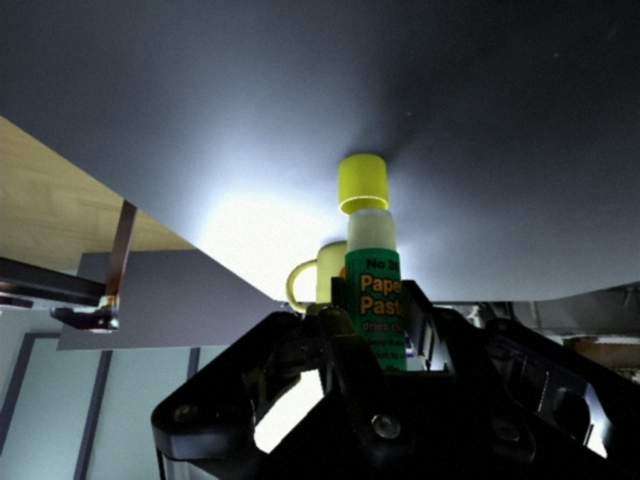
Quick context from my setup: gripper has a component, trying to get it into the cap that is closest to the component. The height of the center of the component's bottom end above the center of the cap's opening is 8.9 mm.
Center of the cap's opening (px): (363, 207)
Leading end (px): (370, 216)
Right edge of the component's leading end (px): (392, 215)
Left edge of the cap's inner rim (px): (340, 209)
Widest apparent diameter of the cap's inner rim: 46 px
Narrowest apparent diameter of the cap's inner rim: 19 px
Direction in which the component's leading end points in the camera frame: [0.03, -0.93, 0.36]
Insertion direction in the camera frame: [0.01, -0.95, 0.32]
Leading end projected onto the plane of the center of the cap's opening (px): (369, 202)

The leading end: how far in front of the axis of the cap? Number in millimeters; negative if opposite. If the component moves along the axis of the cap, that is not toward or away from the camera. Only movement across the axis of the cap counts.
6

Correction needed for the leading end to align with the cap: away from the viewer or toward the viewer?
Away

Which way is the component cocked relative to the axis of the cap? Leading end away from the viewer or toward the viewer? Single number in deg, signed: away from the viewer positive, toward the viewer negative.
2

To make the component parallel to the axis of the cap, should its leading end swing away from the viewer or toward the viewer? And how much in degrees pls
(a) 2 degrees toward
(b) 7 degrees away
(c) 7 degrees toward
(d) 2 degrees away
a
